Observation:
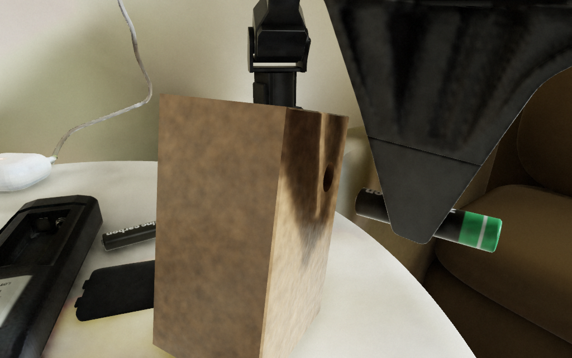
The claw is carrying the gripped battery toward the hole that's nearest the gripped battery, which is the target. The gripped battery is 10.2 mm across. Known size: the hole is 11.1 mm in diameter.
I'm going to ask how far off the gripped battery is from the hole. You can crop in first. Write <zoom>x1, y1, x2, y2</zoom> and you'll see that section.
<zoom>260, 100, 470, 310</zoom>
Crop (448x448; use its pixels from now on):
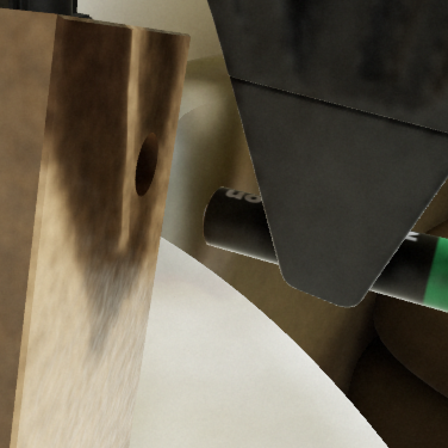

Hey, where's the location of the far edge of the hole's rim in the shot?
(156, 167)

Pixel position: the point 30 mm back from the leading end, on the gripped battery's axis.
(396, 262)

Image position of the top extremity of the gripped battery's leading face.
(213, 185)

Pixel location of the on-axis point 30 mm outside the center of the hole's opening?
(332, 201)

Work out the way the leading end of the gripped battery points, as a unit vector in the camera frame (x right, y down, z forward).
[-0.83, -0.21, 0.52]

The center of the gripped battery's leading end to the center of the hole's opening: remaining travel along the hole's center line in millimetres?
10.6 mm

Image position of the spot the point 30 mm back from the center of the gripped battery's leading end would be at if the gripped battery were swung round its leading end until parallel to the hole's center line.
(398, 256)

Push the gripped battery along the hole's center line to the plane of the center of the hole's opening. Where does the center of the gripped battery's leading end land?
(149, 200)

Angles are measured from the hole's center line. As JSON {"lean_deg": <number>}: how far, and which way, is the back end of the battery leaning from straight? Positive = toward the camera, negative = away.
{"lean_deg": 6}

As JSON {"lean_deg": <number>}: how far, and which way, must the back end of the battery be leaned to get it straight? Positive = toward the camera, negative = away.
{"lean_deg": -6}

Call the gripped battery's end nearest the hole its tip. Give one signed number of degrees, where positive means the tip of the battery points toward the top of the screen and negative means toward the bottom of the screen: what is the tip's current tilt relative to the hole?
2

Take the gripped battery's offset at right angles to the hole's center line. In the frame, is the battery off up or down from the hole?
down

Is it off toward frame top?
No

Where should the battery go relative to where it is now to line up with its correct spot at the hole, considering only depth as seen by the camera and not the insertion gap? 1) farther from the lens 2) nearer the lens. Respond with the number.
2

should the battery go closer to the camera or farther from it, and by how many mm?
closer to the camera, 5.8 mm

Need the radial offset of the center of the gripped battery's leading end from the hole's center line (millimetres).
8.4 mm
